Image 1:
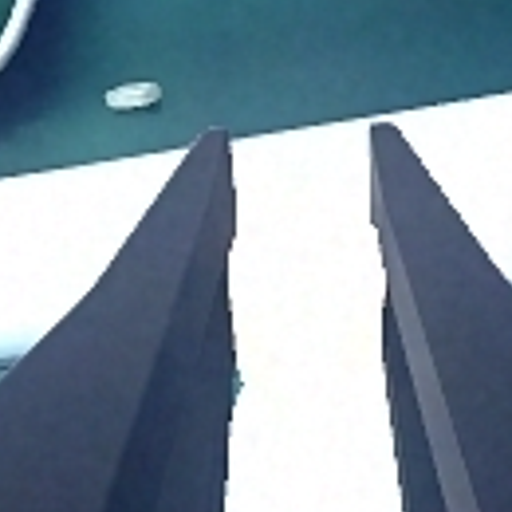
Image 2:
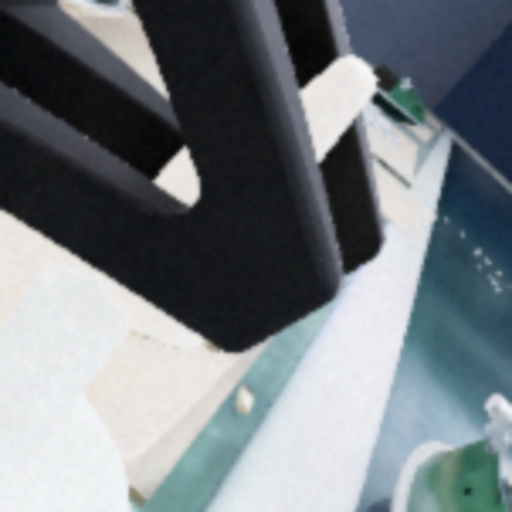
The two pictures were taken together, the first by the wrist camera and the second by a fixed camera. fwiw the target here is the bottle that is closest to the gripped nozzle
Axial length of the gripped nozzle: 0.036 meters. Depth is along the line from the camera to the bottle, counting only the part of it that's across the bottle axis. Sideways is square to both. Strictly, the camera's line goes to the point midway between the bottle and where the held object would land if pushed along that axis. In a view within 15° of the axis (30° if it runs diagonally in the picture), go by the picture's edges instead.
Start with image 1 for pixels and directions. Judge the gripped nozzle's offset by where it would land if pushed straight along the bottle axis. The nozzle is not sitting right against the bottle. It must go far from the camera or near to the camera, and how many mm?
Near to the camera, by 6.2 mm.
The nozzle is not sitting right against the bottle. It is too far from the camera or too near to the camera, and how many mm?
Too far from the camera, by 6.2 mm.
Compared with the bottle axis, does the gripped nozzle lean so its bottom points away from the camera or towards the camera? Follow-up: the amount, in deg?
Towards, 3°
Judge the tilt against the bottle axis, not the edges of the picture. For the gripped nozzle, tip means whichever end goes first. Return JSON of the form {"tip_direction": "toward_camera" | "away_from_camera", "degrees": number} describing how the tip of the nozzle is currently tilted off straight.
{"tip_direction": "toward_camera", "degrees": 3}
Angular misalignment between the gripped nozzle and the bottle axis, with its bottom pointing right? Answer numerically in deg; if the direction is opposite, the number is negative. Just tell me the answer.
-9
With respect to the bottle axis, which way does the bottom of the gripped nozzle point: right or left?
Left
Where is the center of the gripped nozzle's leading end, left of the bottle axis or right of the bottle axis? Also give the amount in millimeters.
Left, 3.4 mm
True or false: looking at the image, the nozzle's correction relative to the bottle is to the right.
True
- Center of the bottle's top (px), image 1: (365, 398)
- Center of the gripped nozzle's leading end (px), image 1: (310, 346)
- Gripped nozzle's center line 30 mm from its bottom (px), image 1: (295, 191)
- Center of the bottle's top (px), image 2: (87, 299)
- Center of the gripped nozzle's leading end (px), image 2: (153, 289)
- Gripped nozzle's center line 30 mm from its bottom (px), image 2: (328, 112)
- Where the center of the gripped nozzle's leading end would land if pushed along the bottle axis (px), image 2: (134, 315)
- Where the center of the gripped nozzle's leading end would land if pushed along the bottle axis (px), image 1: (316, 359)
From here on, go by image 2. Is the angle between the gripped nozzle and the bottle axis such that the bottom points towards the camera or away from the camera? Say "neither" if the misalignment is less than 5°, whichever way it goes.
Away
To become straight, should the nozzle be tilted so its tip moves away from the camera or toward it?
It should be tilted so its tip moves toward the camera.
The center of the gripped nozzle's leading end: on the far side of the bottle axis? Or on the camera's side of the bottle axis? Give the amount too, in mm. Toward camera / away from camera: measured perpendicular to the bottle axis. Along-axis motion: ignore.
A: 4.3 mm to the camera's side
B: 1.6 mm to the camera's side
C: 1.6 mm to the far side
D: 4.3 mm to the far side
D
